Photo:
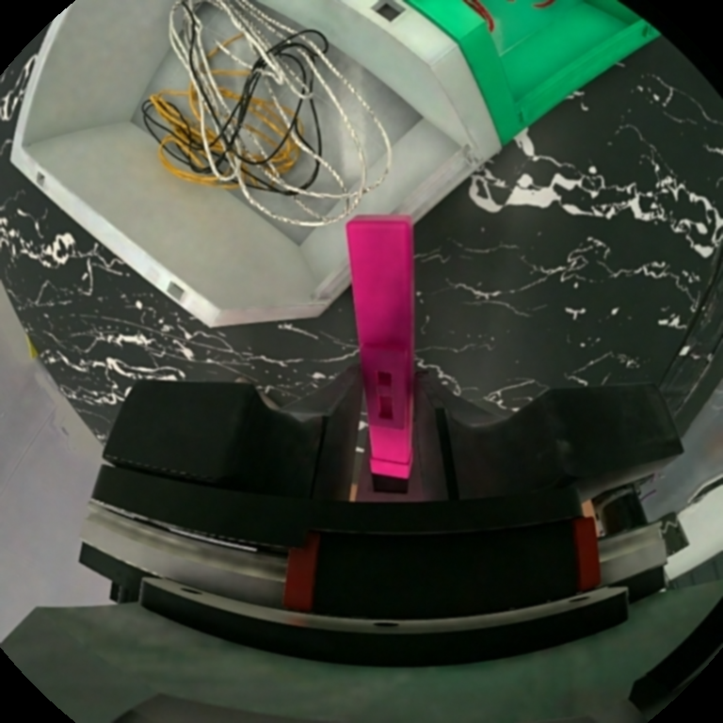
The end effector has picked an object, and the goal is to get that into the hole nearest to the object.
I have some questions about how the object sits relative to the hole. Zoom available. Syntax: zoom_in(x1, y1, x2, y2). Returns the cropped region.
zoom_in(290, 330, 480, 520)
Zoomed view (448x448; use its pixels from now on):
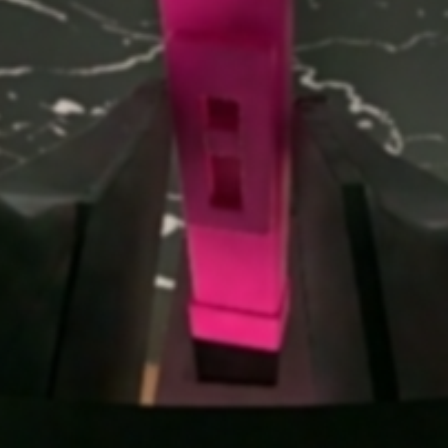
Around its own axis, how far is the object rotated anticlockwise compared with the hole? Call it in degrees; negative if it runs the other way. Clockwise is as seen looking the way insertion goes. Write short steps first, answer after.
Across its leading end, its midline runs from [198, 315] to [283, 329]
Matched to the hole, that would run from [197, 319] to [284, 324]
So it's rolled about 7° clockwise
=> -7
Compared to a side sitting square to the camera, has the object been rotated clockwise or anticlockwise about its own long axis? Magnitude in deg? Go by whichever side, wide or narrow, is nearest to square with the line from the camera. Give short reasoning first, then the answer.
Across its leading end, its midline runs from [198, 315] to [283, 329]
Square to the camera, that would run from [197, 323] to [284, 320]
So it's rolled about 13° clockwise
=> clockwise, 13°
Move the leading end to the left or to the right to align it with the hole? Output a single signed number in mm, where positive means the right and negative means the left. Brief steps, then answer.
Leading end at [240, 322], hole at [232, 356]
Gap along the axis ≈ 19.4 mm
Pushed straight in, it lands at [242, 356]
Its miss has a component of 9.6 px to the right
Scale that way ≈ 3.38 px/mm
Offset = 9.6 / 3.38 = 2.8 mm
=> -2.8
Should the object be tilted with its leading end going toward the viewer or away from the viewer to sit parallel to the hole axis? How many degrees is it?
0°
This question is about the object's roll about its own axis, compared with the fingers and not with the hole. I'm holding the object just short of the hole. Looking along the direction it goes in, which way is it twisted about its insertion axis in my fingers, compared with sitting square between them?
Clockwise
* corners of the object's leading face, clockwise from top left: [205, 293], [288, 307], [278, 352], [191, 337]
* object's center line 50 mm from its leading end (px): [237, 206]
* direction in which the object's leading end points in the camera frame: [0.09, 0.77, 0.63]
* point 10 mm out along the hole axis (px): [231, 340]
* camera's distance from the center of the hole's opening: 22.7 cm
